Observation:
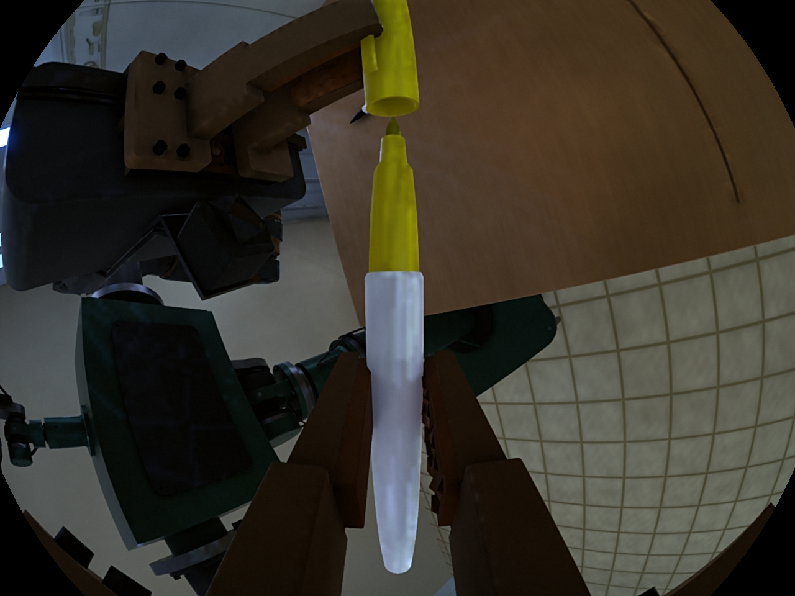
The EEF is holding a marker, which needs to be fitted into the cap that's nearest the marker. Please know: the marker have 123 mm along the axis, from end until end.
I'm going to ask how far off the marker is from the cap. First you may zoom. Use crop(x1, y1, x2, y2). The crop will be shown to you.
crop(250, 0, 460, 210)
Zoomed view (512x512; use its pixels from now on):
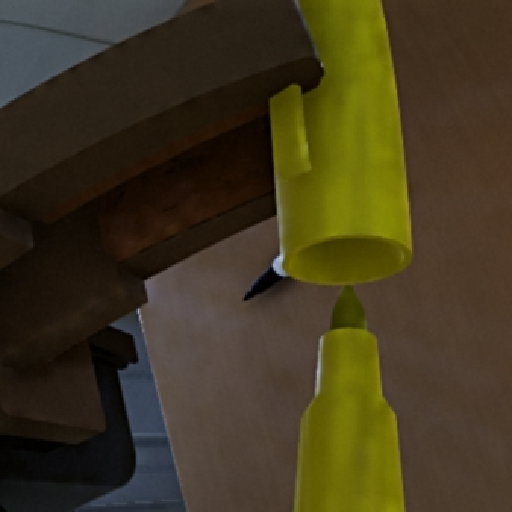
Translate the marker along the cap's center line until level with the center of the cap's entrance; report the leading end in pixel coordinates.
(344, 244)
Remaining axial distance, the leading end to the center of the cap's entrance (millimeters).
5 mm
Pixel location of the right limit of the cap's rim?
(404, 258)
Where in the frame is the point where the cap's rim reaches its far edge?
(348, 282)
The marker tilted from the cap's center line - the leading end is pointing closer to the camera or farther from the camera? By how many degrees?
Farther, 10.4°
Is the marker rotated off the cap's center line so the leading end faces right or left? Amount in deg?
Right, 3.3°
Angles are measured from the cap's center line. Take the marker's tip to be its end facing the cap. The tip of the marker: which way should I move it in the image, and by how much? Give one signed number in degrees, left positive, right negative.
3.3°
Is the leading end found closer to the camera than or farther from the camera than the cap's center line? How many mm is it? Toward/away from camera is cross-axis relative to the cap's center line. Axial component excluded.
Closer, 4 mm
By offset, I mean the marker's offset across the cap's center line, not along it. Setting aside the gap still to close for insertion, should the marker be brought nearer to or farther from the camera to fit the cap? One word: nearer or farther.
farther
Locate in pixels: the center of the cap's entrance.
(346, 261)
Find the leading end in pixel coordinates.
(348, 287)
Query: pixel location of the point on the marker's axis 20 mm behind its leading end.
(349, 481)
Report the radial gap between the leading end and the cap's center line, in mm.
4 mm
